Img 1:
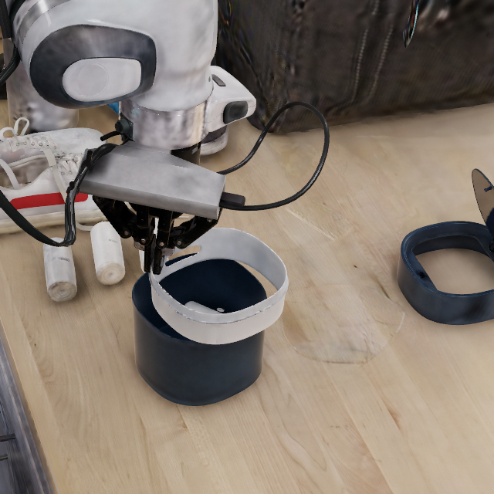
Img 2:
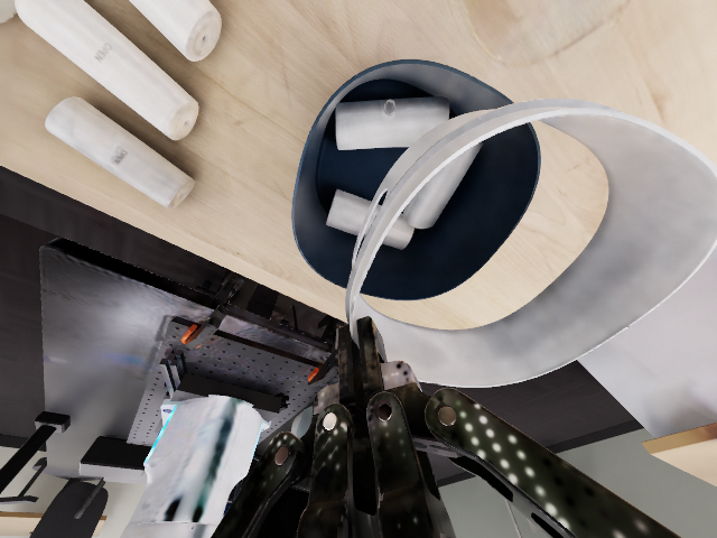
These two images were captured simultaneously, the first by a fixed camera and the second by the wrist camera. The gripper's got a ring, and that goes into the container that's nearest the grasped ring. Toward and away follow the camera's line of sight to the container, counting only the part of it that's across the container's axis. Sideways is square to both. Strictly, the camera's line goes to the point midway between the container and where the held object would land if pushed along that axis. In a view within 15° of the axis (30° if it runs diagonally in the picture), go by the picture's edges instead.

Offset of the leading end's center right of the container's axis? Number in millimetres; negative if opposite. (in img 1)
19.3
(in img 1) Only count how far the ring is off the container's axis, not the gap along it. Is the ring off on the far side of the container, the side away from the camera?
No
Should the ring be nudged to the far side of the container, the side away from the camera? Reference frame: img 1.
Yes
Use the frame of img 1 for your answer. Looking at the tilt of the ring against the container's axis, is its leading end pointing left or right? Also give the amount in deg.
Left, 1°
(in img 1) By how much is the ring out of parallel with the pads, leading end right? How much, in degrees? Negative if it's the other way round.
3
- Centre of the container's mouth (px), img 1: [199, 296]
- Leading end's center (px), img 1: [217, 300]
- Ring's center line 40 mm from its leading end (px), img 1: [219, 270]
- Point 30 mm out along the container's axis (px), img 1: [199, 274]
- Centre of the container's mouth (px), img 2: [408, 217]
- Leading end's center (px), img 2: [469, 253]
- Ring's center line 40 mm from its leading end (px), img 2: [510, 303]
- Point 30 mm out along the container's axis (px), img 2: [420, 243]
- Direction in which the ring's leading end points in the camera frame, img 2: [-0.04, -0.59, 0.81]
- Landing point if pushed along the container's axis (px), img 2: [456, 235]
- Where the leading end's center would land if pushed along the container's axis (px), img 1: [217, 314]
